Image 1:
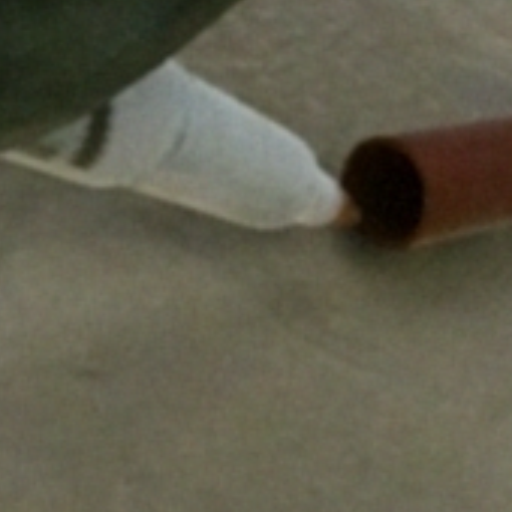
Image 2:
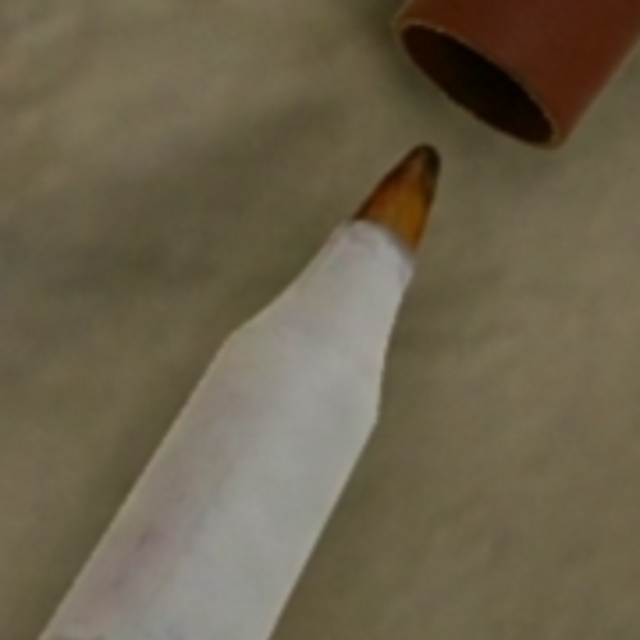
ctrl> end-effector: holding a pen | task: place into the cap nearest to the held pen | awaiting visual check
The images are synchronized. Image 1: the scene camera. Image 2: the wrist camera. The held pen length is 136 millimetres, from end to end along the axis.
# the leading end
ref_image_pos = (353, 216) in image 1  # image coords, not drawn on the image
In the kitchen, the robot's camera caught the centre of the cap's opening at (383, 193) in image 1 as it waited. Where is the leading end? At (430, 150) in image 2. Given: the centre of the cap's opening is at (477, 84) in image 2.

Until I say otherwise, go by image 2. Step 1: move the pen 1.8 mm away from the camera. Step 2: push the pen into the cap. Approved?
No. That move goes the wrong way. Swing the pen's rear end 6 deg left and 24 deg away from the camera, pivoting on its leading end. Move the pen 1.8 mm towards the camera. Then guide it straight in.
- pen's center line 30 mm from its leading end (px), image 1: (169, 134)
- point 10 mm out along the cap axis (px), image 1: (310, 208)
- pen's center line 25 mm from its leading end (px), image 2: (211, 541)
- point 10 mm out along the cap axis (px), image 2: (360, 239)
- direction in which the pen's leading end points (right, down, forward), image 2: [0.36, -0.62, 0.70]
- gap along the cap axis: 3.7 mm
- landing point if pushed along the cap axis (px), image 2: (472, 93)
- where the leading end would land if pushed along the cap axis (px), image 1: (379, 211)

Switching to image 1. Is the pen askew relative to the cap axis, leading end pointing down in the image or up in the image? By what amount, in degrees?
down, 16 deg

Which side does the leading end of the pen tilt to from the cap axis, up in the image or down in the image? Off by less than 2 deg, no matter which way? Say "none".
down
